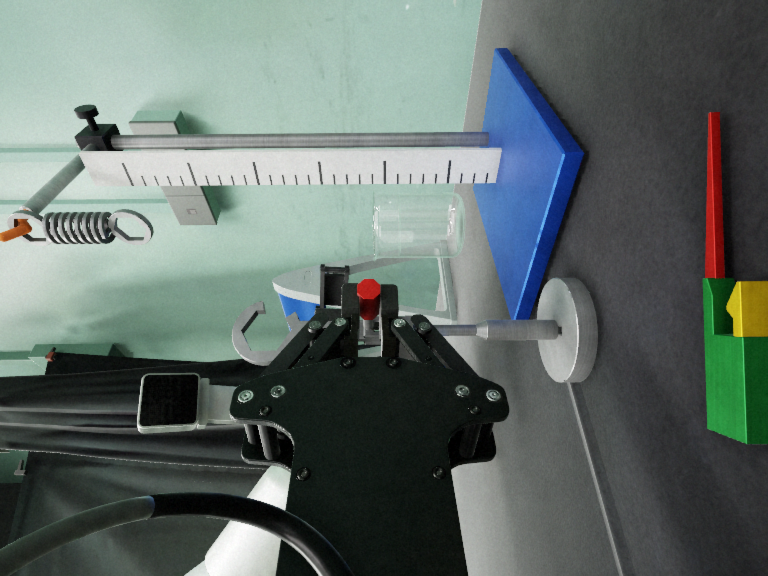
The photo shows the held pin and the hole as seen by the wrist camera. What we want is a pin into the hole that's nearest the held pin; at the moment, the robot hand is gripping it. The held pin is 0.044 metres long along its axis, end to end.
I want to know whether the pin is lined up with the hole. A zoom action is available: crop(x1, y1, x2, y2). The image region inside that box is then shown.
crop(320, 260, 420, 360)
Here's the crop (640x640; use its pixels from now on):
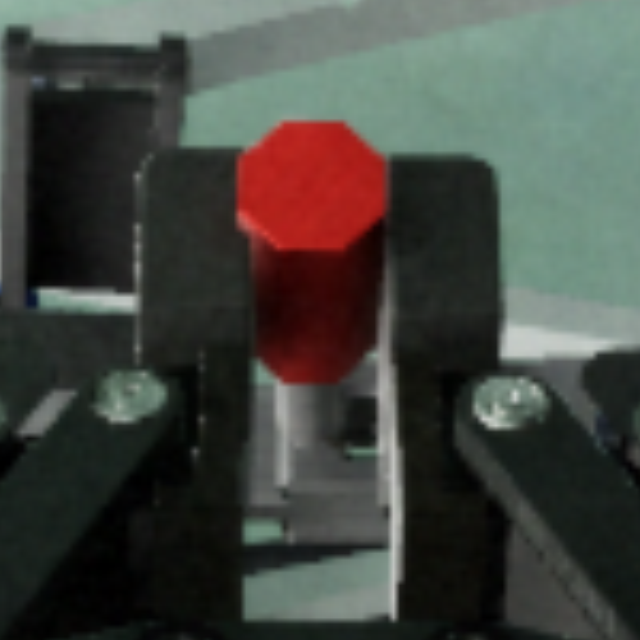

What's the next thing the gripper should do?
Move the pin 0.005 m right and 0.002 m farther from the camera. Then slide it straight in.

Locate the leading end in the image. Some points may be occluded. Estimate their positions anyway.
(308, 436)

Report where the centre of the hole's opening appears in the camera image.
(364, 421)

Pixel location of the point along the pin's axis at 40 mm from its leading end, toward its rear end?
(312, 209)

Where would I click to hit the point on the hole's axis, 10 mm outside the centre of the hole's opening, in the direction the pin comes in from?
(366, 372)

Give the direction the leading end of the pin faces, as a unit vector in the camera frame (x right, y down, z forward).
[-0.04, 0.47, 0.88]

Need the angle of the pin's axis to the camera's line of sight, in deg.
22.5°

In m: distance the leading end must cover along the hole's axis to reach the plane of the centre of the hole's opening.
0.001 m

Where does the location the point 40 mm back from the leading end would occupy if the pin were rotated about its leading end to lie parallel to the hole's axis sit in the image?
(303, 211)

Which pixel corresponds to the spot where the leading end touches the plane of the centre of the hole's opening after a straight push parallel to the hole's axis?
(308, 442)
